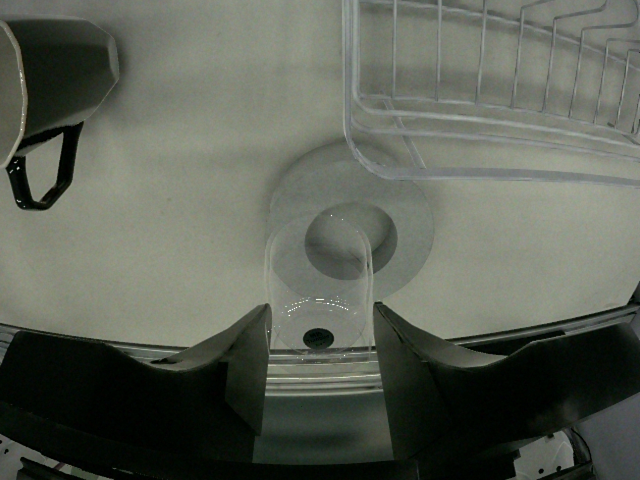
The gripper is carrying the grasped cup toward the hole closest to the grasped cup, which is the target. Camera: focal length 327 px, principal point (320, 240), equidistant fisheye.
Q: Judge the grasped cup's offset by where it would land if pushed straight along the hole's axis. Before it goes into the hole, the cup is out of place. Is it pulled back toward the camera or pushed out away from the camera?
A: Pulled back
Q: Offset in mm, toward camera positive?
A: 11 mm
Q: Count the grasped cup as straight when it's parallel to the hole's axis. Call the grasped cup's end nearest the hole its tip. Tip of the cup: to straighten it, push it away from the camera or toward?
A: Toward
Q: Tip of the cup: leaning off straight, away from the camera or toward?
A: Away
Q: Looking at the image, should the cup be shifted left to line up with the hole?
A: No
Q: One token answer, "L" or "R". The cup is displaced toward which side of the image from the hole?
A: L
